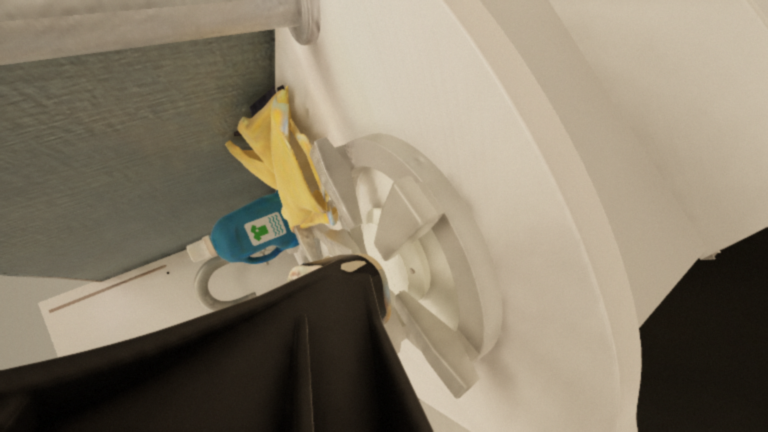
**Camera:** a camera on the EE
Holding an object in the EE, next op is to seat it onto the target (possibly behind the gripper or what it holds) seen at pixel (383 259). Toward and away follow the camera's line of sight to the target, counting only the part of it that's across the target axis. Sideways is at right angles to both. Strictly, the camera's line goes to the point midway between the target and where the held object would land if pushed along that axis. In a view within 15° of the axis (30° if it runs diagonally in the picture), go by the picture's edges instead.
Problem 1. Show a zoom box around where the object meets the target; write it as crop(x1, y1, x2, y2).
crop(320, 140, 560, 380)
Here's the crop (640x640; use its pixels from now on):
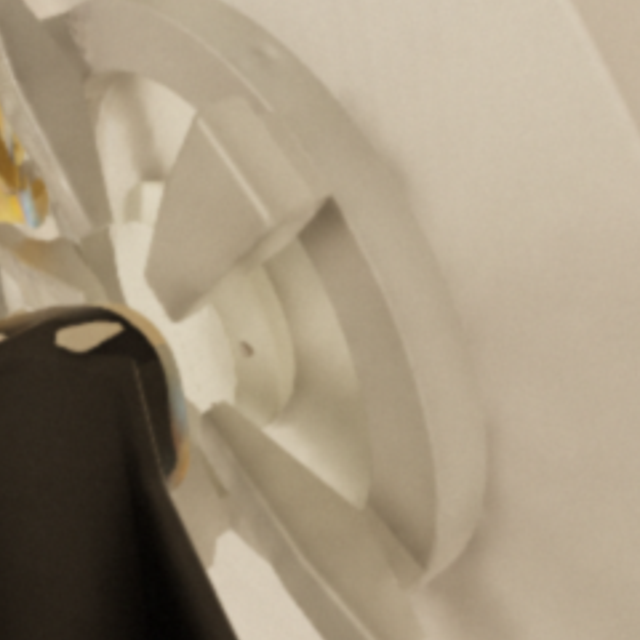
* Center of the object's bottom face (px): (116, 396)
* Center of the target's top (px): (170, 319)
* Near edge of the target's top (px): (207, 296)
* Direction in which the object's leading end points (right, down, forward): [0.60, -0.16, 0.78]
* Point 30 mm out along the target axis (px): (38, 389)
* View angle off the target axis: 69°
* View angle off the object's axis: 47°
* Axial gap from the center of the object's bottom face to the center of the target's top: 2.52 cm
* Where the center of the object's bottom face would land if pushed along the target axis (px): (243, 324)
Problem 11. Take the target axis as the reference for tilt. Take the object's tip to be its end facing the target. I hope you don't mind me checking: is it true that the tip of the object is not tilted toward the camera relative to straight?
Yes
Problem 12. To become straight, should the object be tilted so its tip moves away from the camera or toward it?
It should be tilted so its tip moves toward the camera.
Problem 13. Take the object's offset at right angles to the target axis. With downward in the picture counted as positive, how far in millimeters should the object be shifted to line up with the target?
-7.3 mm
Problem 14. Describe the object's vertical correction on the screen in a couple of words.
Move it up
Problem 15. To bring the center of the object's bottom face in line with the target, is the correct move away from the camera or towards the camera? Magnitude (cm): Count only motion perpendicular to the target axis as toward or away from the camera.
2.91 cm away
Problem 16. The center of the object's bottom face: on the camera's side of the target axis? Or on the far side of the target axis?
Camera's side
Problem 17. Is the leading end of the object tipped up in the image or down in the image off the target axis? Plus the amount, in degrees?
1° down
